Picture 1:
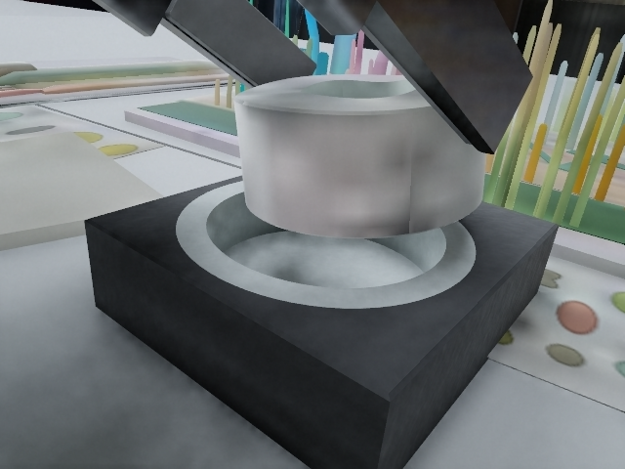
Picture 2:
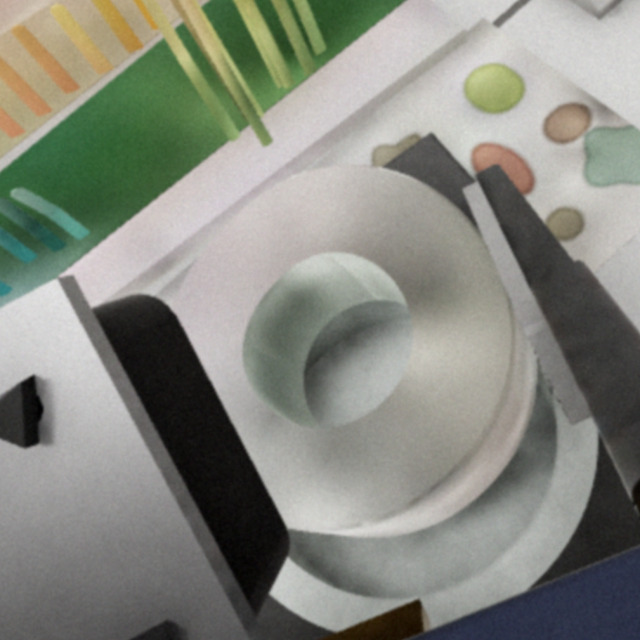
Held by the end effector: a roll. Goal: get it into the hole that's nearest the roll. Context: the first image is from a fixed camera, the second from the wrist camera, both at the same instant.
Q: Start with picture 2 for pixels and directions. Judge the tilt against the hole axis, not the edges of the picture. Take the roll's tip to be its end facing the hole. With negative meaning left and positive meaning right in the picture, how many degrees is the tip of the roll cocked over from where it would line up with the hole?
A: 4°
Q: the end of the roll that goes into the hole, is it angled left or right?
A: right
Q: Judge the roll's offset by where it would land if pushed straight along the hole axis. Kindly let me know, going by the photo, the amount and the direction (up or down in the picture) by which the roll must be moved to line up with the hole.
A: Down, 10.4 mm
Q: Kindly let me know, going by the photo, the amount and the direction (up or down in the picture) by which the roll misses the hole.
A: Up, 10.4 mm
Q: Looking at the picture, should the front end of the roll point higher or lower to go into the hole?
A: lower
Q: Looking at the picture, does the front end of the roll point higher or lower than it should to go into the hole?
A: higher
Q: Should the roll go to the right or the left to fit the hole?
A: It should go to the right.
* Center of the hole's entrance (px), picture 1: (326, 224)
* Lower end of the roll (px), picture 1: (361, 191)
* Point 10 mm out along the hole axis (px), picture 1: (330, 191)
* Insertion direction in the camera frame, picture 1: [-0.08, 0.90, 0.43]
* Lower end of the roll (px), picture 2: (375, 373)
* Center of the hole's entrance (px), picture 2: (394, 433)
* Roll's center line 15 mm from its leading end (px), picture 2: (351, 357)
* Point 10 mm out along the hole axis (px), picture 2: (383, 420)
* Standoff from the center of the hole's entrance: 8.8 mm
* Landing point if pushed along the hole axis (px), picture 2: (384, 387)
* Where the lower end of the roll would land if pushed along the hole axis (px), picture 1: (357, 219)
